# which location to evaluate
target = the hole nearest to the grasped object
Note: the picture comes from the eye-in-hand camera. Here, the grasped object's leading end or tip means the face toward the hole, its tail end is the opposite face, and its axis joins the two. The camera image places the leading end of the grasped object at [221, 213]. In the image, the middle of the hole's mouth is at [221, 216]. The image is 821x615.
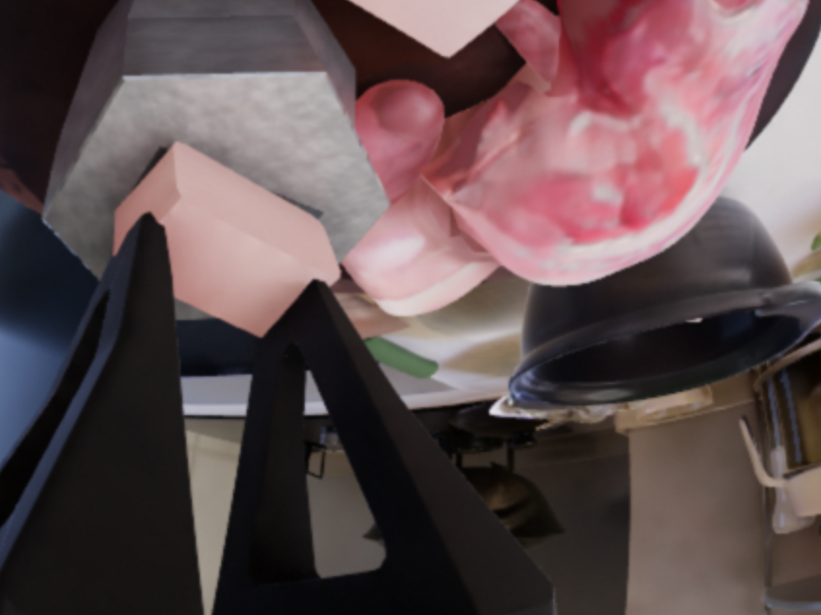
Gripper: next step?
Roll the grasped object 8 deg counterclockwise, as seen from its tail end. Shift the grasped object 2.5 mm away from the camera. Then guide it straight in.

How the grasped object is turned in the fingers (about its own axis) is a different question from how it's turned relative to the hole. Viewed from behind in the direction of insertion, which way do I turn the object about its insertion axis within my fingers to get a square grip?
Anticlockwise

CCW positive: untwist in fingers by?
+10°
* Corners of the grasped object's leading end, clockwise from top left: [179, 133], [319, 219], [256, 277], [116, 204]
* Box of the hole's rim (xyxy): [114, 140, 324, 277]
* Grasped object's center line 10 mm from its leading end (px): [227, 245]
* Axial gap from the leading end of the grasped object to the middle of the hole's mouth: 2.1 mm
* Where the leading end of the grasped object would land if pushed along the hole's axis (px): [220, 206]
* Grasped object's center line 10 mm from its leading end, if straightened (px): [226, 245]
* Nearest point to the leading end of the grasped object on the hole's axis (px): [222, 222]
